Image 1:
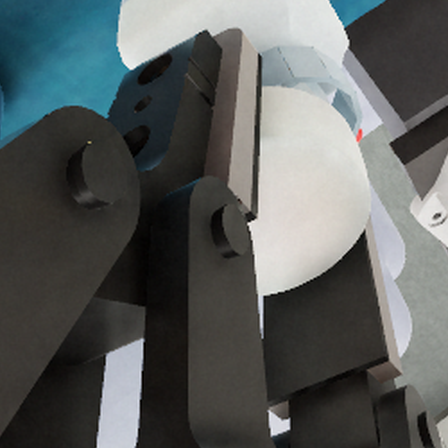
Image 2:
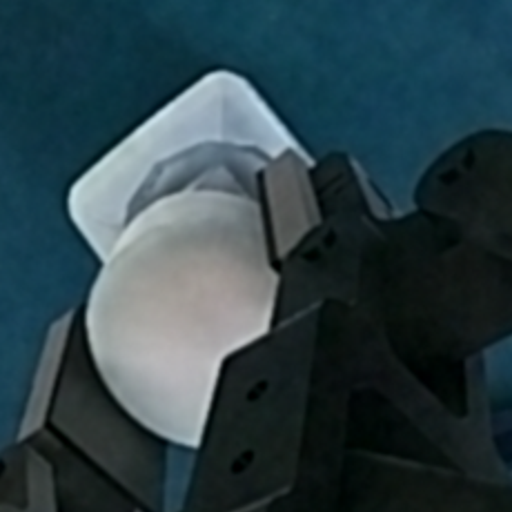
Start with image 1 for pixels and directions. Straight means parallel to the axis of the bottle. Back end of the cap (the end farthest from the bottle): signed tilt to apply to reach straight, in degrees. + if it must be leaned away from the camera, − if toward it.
9.5°
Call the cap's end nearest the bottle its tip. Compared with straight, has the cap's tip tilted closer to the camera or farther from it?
Farther from the camera.
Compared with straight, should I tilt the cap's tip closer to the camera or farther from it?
Closer to the camera.
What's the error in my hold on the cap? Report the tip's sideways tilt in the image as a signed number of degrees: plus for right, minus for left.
7.4°
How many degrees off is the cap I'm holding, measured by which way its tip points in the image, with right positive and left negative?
7.4°
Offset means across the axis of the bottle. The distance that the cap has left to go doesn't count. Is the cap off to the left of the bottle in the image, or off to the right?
It's off to the left.
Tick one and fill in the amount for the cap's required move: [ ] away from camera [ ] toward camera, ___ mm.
Away from camera, 4.8 mm
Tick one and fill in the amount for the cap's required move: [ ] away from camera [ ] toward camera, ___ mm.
Away from camera, 4.8 mm
